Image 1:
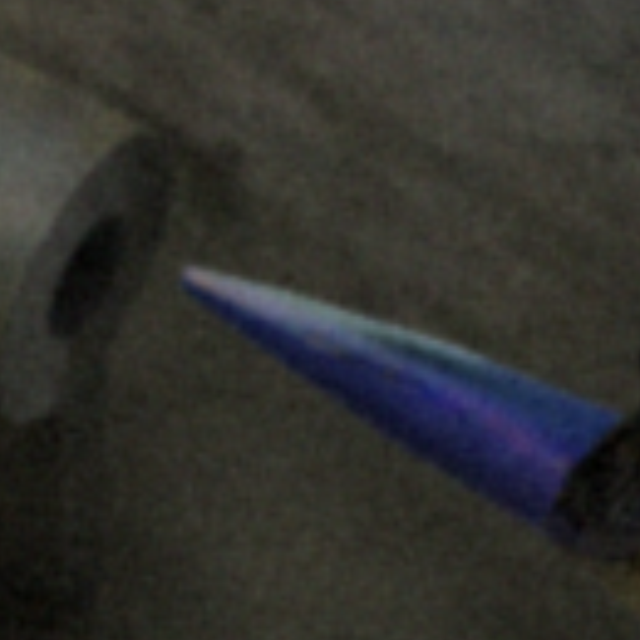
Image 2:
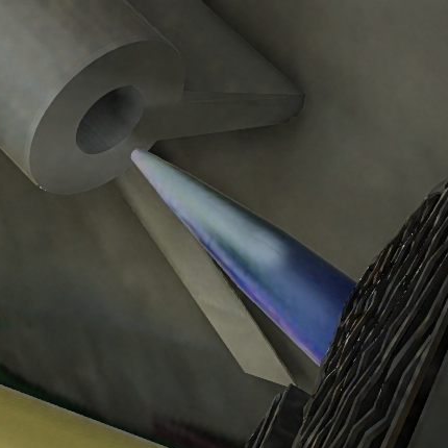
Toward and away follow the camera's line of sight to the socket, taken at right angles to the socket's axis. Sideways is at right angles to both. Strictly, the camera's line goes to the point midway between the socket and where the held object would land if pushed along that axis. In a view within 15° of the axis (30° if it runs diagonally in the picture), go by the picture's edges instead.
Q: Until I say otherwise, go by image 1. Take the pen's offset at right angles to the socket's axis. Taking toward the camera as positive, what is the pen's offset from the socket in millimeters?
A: 1.9 mm
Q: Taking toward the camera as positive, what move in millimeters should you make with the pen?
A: -1.9 mm
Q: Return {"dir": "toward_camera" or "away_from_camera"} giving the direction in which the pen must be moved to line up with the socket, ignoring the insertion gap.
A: {"dir": "away_from_camera"}
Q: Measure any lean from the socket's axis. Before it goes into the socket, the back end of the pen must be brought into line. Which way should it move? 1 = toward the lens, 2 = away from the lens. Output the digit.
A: 1
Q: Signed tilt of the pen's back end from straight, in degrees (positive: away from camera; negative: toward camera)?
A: +4°
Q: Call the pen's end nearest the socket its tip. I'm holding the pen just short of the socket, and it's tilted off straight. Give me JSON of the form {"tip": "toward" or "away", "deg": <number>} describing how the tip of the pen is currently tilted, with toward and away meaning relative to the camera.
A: {"tip": "toward", "deg": 4}
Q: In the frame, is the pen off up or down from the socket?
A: up
